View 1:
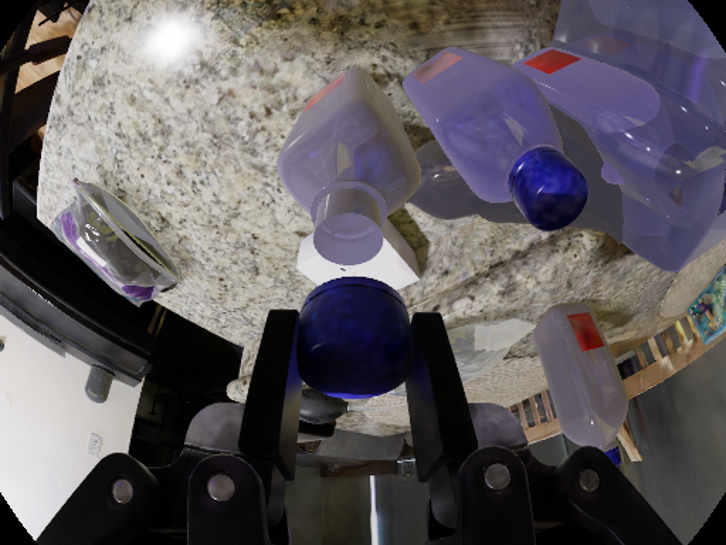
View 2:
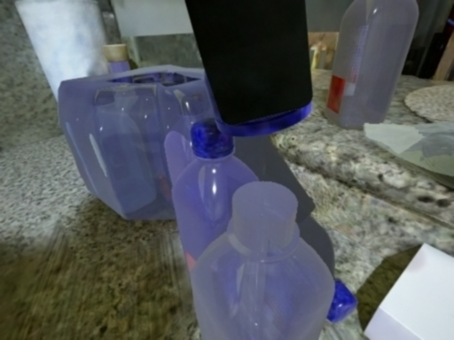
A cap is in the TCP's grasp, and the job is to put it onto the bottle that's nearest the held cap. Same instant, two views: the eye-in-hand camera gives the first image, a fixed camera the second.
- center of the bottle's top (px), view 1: (348, 241)
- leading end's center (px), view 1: (354, 318)
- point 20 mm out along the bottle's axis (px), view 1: (348, 283)
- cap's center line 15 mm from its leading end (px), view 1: (354, 361)
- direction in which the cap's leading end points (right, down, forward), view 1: [-0.03, -0.59, 0.81]
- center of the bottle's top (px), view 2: (264, 199)
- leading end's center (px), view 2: (262, 114)
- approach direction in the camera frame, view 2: [0.04, 0.85, 0.53]
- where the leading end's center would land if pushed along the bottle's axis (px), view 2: (259, 197)
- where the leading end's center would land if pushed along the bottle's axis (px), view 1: (352, 237)
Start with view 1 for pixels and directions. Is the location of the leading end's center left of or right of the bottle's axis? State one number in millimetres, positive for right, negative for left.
1.6
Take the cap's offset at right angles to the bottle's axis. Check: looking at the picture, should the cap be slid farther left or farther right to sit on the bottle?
Farther left
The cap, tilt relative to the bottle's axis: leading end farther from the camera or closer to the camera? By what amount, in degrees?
farther, 12 degrees
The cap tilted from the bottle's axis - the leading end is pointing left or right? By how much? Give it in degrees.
right, 1 degree
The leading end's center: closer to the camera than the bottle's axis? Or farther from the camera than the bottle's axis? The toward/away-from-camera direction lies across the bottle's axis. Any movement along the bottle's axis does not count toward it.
closer
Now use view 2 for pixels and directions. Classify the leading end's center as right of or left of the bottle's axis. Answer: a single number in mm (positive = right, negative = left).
-2.1
